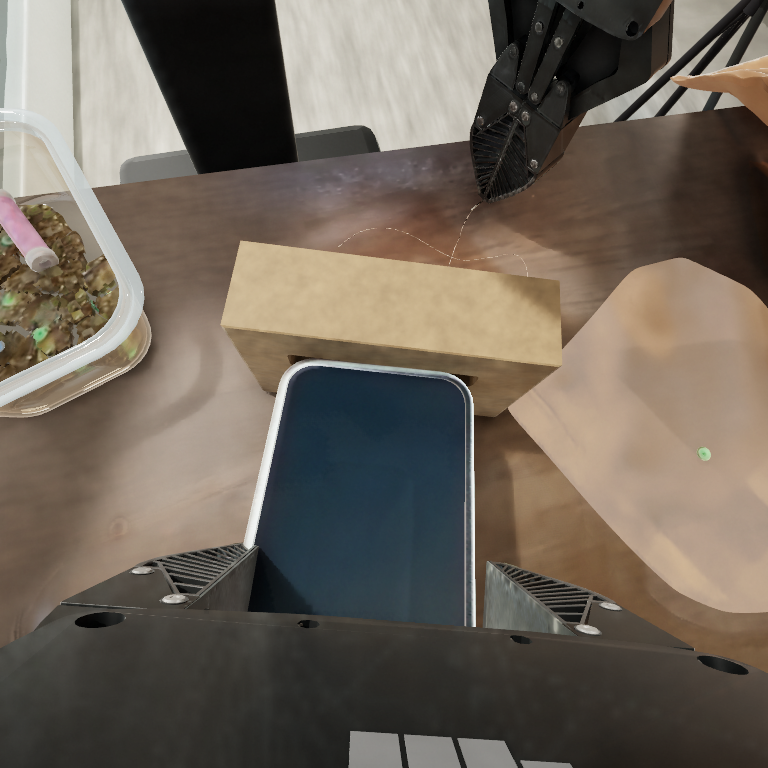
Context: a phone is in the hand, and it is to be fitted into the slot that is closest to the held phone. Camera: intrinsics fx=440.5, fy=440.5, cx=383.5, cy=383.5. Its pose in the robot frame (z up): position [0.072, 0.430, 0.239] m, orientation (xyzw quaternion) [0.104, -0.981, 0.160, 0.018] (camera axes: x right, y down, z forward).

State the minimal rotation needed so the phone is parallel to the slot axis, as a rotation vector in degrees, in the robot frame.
[-9, -1, 0]
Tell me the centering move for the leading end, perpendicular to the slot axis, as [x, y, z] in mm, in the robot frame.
[-1.8, -0.2, -6.0]
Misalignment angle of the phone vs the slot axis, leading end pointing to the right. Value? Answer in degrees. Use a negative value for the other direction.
0
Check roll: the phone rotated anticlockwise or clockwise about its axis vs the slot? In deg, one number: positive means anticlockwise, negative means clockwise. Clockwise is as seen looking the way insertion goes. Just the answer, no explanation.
1
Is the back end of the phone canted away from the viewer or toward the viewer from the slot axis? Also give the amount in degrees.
toward, 9 deg
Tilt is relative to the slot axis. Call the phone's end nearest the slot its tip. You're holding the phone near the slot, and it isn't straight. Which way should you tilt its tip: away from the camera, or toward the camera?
toward
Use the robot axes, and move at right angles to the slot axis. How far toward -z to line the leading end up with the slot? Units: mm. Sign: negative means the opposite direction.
6.0
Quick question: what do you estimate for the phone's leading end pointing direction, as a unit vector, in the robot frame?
[0.10, -0.98, -0.16]
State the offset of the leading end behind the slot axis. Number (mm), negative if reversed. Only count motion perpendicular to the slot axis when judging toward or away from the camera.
-6.0
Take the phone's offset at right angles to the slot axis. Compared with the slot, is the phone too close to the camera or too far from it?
Too close
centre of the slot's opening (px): (382, 371)
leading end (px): (379, 369)
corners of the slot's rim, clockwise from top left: (286, 354), (479, 376), (471, 387), (291, 366)
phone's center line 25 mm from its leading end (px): (373, 423)
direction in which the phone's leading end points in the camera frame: [0.09, -0.88, 0.46]
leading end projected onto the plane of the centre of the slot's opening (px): (379, 366)
